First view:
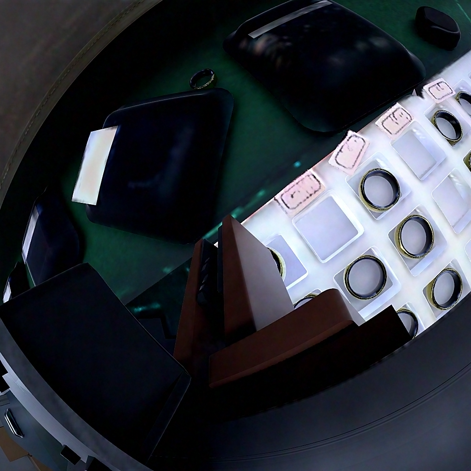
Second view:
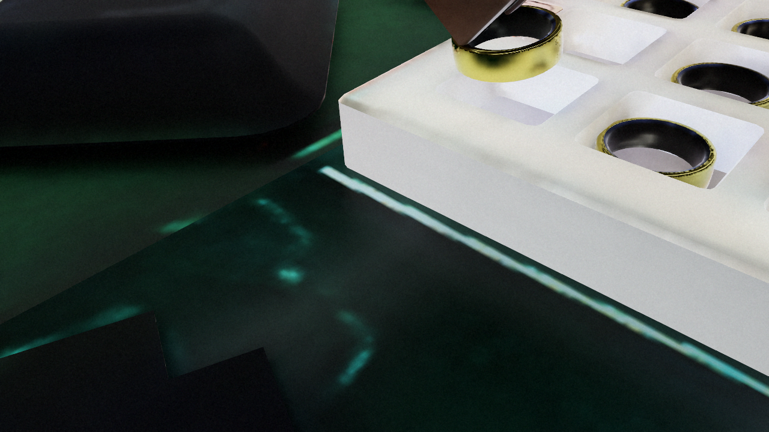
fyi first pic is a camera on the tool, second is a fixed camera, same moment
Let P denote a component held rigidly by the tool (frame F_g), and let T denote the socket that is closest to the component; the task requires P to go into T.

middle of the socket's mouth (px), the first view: [272, 267]
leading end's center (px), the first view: [263, 270]
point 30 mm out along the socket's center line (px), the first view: [257, 271]
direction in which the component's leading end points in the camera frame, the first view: [0.46, 0.07, 0.89]
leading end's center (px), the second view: [507, 57]
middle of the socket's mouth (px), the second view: [516, 84]
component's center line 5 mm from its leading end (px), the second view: [506, 36]
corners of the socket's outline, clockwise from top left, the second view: [432, 89], [501, 49], [600, 79], [535, 127]
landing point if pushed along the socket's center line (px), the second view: [505, 87]
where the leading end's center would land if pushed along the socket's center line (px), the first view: [266, 269]
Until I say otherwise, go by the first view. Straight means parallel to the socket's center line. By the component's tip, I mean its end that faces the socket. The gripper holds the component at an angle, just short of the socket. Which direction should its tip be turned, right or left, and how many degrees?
Left, 7 degrees
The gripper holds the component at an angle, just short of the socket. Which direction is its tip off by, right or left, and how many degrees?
Right, 7 degrees
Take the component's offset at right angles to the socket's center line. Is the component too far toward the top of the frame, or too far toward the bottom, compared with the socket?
Too far toward the bottom
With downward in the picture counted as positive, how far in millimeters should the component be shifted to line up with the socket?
-0.8 mm
